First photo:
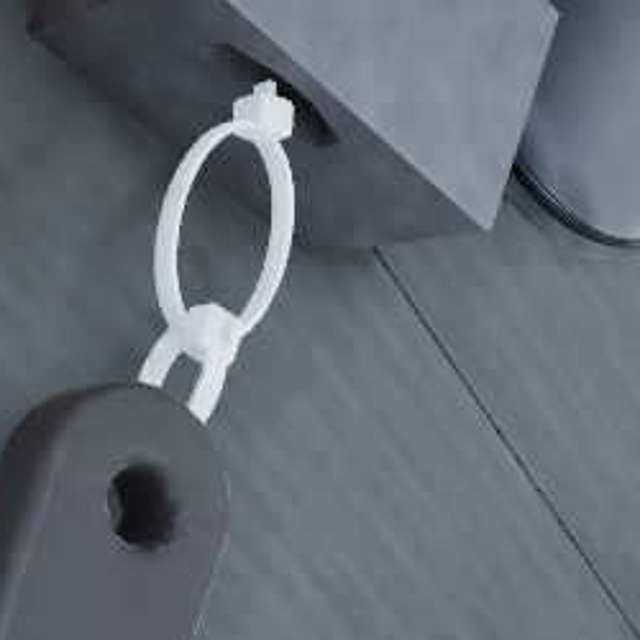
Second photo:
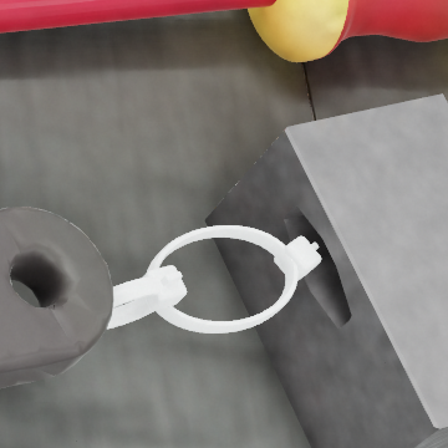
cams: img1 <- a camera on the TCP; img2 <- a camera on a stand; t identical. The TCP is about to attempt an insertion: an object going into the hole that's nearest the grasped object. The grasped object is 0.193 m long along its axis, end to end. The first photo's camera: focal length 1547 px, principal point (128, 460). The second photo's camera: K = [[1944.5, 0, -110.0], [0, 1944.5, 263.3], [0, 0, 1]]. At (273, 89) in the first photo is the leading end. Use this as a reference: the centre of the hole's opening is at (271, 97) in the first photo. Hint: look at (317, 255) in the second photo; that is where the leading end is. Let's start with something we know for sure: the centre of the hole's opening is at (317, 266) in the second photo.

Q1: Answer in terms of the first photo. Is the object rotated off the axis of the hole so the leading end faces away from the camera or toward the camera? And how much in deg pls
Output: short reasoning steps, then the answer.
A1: If it were straight, the object would be seen about 60° from end-on
It's seen about 58° from end-on
Its back end leans 60 - 58 = 2° toward the camera, so its leading end points away from the camera
Final answer: away, 2°

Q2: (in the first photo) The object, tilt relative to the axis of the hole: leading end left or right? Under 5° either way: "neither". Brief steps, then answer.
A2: Leading end at (273, 89)
50 mm back along its center line: (119, 550)
If it were straight, that would be at (103, 548)
The difference has a component of 15.7 px right
At about 11.01 px/mm, that's 15.7 / 11.01 = 1.4 mm
Its back end leans asin(1.4 / 50) = 2° that way, so its leading end points left
Final answer: neither

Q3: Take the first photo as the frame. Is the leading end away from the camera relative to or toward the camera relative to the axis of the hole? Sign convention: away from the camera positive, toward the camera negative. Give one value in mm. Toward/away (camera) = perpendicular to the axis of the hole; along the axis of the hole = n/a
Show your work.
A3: The first photo: leading end at (273, 89), hole at (271, 97)
The second photo: leading end at (317, 255), hole at (317, 266)
Let g be the gap along the axis, d the offset away from the first photo's camera, and s the offset to the right in the first photo
s ≈ -0.1 mm
In the first photo it looks -0.8 mm out along the axis: 0.87 g + 0.49 d = -0.8
In the second photo it looks -1.6 mm across the axis (down is positive): 0.82 d + 0.58 s = -1.6
Solving: g = 0.1 mm, d = -1.9 mm
Final answer: -1.9
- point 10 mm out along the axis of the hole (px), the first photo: (240, 182)
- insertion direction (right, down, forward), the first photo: [0.34, -0.90, 0.27]
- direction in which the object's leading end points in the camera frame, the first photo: [0.31, -0.90, 0.30]
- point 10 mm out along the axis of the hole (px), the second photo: (258, 281)
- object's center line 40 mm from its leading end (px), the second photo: (78, 312)
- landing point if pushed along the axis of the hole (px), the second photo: (318, 255)
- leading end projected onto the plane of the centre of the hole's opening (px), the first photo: (273, 88)
